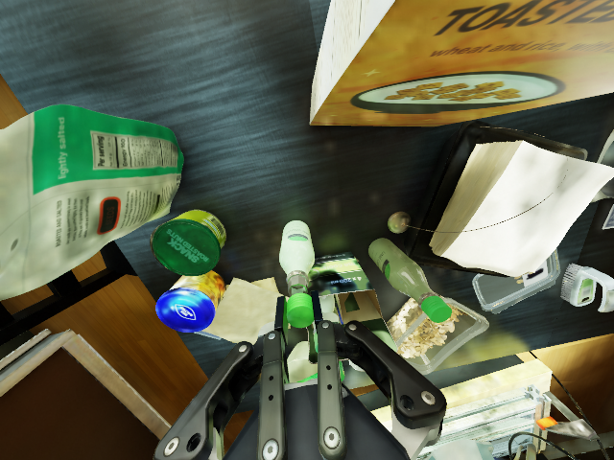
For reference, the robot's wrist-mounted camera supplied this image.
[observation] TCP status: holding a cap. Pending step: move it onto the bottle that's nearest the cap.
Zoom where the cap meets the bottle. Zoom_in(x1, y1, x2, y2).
zoom_in(240, 250, 340, 350)
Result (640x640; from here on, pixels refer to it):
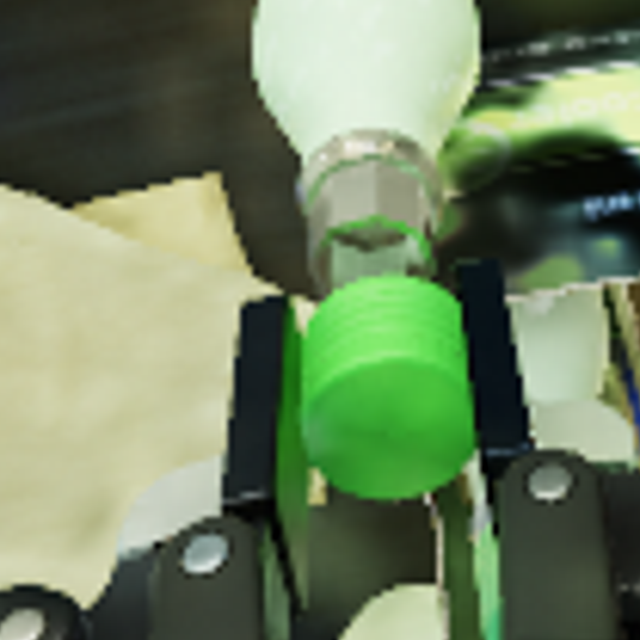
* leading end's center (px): [388, 339]

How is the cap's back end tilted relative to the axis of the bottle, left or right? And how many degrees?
left, 0.3°
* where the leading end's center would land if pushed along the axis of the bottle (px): [386, 278]
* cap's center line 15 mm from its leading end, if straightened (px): [391, 418]
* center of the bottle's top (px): [372, 267]
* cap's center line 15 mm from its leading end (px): [391, 416]

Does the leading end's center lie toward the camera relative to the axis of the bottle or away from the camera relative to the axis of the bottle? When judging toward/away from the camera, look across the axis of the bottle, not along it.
away

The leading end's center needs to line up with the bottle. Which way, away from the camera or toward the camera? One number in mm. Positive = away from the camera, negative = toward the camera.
-2

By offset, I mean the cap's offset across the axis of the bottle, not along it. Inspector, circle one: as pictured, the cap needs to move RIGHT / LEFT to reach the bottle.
Left
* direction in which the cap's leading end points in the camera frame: [-0.06, -0.34, 0.94]
